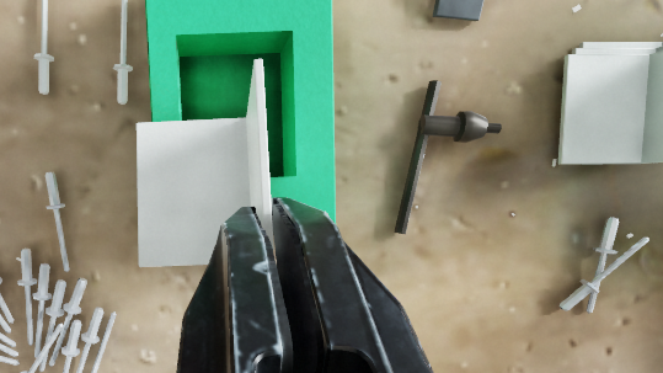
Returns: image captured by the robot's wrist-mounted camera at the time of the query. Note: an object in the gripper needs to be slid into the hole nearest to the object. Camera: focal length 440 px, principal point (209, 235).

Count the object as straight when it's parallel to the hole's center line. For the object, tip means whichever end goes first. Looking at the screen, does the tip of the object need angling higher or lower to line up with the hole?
Higher
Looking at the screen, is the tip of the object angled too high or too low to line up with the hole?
Too low
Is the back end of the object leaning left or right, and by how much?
Left, 3°
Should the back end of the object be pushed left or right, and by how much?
Right, 3°
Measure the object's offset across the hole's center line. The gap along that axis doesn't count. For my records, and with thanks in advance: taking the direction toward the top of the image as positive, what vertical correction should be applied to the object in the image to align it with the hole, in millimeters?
+25.5 mm
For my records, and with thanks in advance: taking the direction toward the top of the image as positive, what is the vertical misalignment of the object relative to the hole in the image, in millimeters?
-25.5 mm
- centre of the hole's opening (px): (236, 106)
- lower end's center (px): (197, 192)
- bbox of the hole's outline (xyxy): [175, 30, 296, 181]
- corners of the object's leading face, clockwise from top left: (137, 125), (252, 119), (260, 262), (139, 267)
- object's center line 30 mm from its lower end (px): (189, 160)
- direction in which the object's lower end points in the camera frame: [0.03, 0.13, 0.99]
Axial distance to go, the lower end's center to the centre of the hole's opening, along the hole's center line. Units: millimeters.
Can't tell exactly from nearly end-on: roughly 5 to 20 mm. A side view would settle it.
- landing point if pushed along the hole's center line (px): (197, 192)
